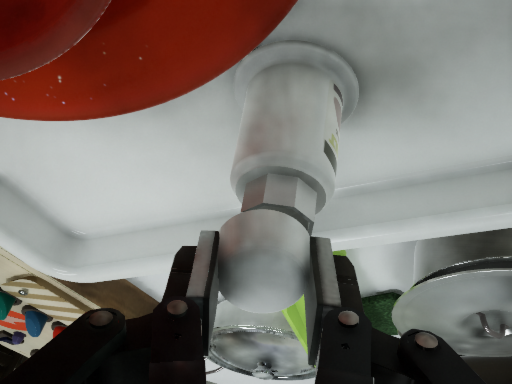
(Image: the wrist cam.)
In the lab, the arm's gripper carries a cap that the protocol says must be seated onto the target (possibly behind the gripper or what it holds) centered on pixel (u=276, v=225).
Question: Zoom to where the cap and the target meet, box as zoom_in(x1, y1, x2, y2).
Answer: zoom_in(170, 150, 340, 320)
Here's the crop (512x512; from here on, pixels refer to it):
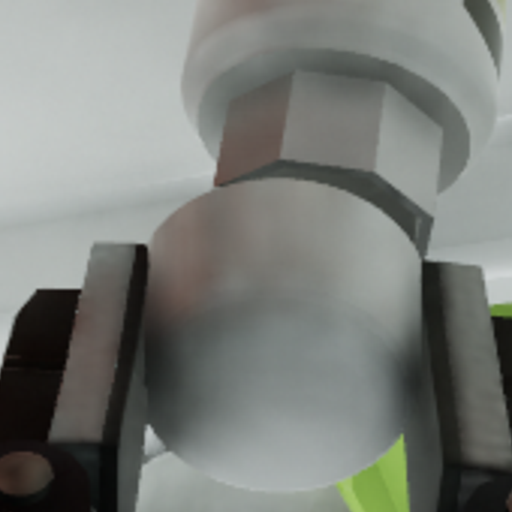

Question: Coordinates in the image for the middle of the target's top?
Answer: (319, 227)

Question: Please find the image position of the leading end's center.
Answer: (280, 297)

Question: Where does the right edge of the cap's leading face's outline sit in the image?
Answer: (426, 312)

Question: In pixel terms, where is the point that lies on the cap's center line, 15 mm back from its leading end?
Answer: (276, 392)

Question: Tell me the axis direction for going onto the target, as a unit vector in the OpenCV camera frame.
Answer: [0.14, -0.79, 0.59]

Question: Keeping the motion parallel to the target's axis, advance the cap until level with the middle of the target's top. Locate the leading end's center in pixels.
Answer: (291, 224)

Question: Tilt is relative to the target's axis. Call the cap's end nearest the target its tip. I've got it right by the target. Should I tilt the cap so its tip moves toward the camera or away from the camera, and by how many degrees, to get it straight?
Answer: Tip toward the camera, 19°

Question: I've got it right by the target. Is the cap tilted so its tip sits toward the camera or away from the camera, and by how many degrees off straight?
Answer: Tip away from the camera, 19°

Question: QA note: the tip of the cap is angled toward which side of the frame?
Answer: Left

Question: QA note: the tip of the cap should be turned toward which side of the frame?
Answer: Right
